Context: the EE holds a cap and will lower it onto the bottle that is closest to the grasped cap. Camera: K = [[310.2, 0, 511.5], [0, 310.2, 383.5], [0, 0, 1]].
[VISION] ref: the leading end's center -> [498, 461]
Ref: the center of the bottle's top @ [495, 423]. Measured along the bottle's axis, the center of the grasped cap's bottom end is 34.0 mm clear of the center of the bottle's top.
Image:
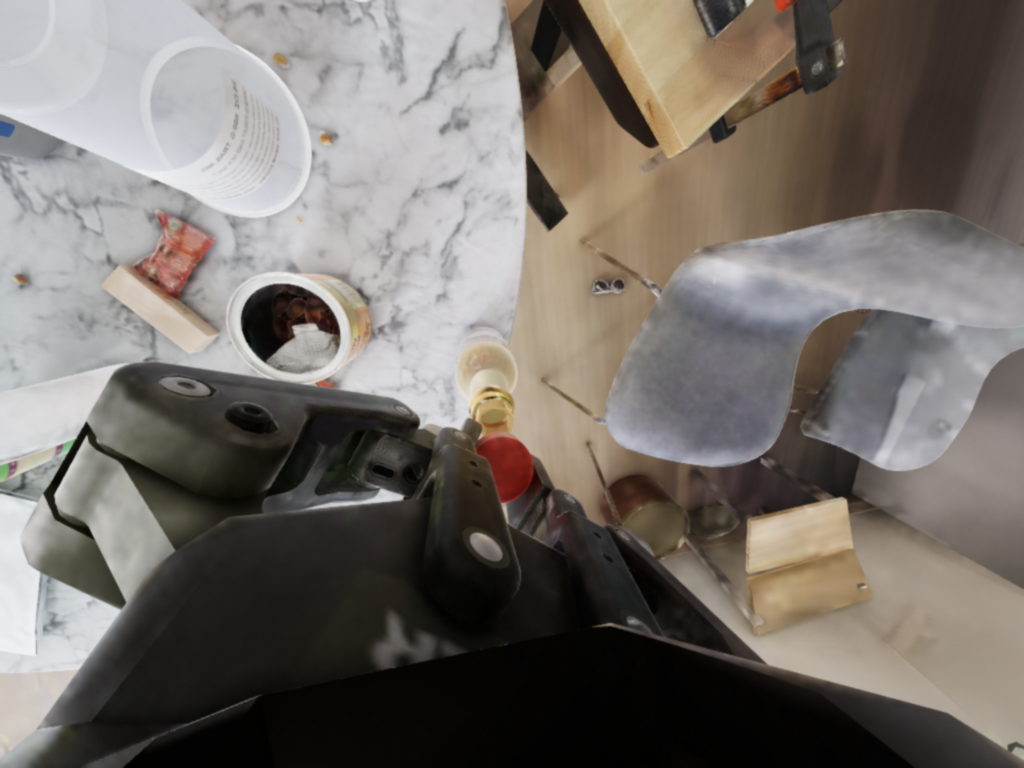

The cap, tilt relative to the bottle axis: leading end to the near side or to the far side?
Far side
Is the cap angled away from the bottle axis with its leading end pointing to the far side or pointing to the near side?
Far side
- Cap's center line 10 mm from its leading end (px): [501, 468]
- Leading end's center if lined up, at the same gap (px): [501, 459]
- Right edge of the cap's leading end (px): [527, 455]
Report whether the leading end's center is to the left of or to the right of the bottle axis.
Left
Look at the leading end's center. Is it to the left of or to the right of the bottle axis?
Left
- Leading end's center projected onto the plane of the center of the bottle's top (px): [492, 425]
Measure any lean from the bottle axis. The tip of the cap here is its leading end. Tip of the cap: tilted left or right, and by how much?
Left by 5°
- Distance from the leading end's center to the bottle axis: 2 mm
